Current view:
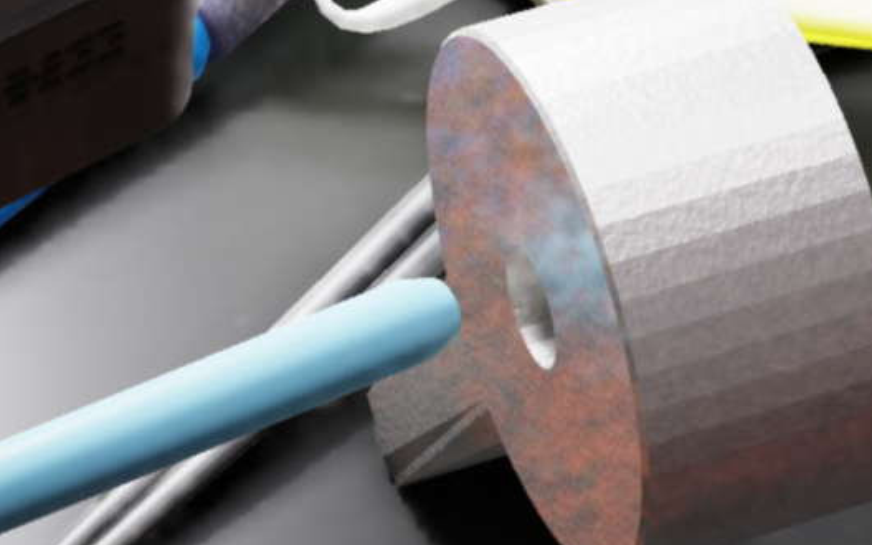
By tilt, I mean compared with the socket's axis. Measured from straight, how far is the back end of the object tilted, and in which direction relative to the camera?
17°, toward the camera
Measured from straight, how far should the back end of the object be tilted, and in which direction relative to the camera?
17°, away from the camera
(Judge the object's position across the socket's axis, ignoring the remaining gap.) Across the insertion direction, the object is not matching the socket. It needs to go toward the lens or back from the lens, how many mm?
Toward the lens, 7.4 mm.
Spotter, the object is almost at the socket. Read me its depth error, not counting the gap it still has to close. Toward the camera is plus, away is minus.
-7.4 mm
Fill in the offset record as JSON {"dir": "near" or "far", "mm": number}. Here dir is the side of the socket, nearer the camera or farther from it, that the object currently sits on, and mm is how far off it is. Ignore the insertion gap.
{"dir": "far", "mm": 7.4}
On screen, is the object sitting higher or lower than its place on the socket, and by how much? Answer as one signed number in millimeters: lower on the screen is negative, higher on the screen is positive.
+2.4 mm
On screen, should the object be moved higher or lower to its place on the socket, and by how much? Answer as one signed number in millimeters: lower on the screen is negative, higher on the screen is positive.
-2.4 mm
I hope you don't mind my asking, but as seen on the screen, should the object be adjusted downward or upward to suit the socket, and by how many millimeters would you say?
Downward, 2.4 mm
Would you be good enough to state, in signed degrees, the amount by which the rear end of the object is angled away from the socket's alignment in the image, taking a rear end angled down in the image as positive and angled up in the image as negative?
+5°
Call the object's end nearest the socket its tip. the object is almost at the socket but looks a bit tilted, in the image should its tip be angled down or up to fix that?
its tip should be angled down.
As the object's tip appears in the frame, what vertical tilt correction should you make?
Tip tilted down
